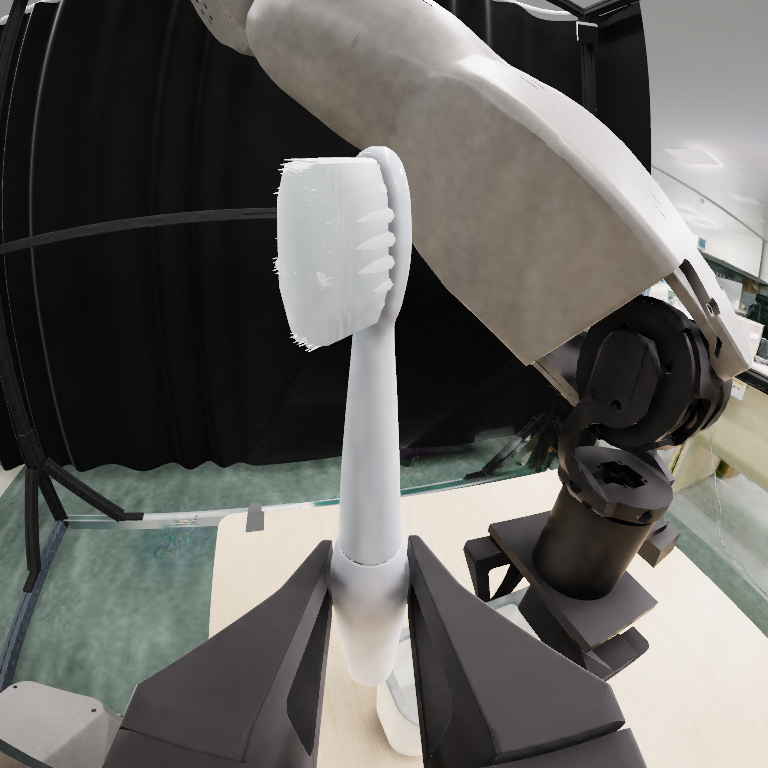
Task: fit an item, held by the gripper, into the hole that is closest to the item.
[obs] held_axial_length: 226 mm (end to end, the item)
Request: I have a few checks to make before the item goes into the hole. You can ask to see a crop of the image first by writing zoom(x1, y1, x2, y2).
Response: zoom(250, 438, 580, 768)
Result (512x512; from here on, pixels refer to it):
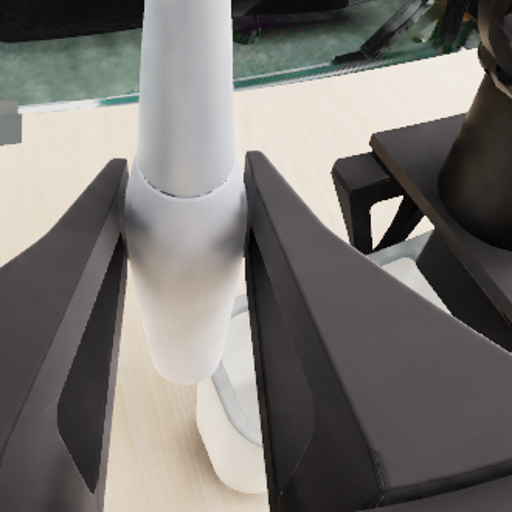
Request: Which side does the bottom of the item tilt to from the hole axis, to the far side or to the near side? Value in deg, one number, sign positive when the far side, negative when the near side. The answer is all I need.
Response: +12
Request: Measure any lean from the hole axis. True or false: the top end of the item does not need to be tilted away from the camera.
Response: False
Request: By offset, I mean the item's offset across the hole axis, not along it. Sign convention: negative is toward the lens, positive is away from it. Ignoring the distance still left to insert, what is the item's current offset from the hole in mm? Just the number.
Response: -9.0
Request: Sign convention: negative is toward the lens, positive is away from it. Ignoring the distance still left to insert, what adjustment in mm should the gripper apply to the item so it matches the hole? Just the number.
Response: 9.0
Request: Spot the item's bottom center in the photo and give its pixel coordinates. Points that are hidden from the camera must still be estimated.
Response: (186, 355)
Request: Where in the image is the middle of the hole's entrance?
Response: (264, 371)
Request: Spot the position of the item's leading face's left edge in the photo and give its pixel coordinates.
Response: (153, 348)
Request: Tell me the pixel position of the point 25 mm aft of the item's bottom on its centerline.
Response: (185, 340)
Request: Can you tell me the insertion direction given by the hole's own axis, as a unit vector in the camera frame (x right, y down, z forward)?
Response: [-0.05, 0.92, 0.38]
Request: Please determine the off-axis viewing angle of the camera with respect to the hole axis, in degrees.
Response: 24
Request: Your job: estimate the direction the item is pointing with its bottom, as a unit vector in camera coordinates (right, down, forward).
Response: [-0.03, 0.82, 0.57]
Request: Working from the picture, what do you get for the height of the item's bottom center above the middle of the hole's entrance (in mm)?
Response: 23.2
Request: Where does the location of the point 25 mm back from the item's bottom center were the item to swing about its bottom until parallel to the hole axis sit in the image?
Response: (187, 326)
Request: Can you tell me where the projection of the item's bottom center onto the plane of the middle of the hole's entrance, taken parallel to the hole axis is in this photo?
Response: (184, 377)
